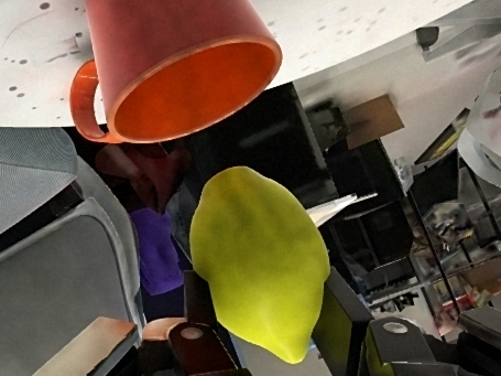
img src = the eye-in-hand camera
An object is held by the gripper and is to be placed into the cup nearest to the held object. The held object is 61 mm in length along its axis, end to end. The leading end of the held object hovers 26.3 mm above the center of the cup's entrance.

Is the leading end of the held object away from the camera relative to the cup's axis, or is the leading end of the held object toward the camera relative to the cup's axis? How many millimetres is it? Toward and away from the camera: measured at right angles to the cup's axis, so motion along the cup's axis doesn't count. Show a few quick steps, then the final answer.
Leading end at (224, 171), cup at (195, 98)
Gap along the axis ≈ 26.3 mm
Pushed straight in, it lands at (194, 93)
Its miss has a component of 5.1 px toward the camera
Scale that way ≈ 1.32 px/mm
Offset = 5.1 / 1.32 = 3.9 mm
Answer: toward, 3.9 mm
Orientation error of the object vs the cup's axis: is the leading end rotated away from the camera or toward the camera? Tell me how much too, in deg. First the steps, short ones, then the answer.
If it were straight, the object would be seen about 75° from end-on
It's seen about 79° from end-on
Its back end leans 79 - 75 = 4° away from the camera, so its leading end points toward the camera
Answer: toward, 4 deg
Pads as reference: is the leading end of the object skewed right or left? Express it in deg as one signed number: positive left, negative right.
19
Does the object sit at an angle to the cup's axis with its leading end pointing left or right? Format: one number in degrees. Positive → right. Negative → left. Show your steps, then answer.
Leading end at (224, 171)
50 mm back along its center line: (283, 327)
If it were straight, that would be at (285, 327)
The difference has a component of 2.7 px left
At about 3.44 px/mm, that's 2.7 / 3.44 = 0.8 mm
Its back end leans asin(0.8 / 50) = 1° that way, so its leading end points right
Answer: 1
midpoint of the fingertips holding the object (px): (257, 292)
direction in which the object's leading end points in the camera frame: [-0.34, -0.94, 0.04]
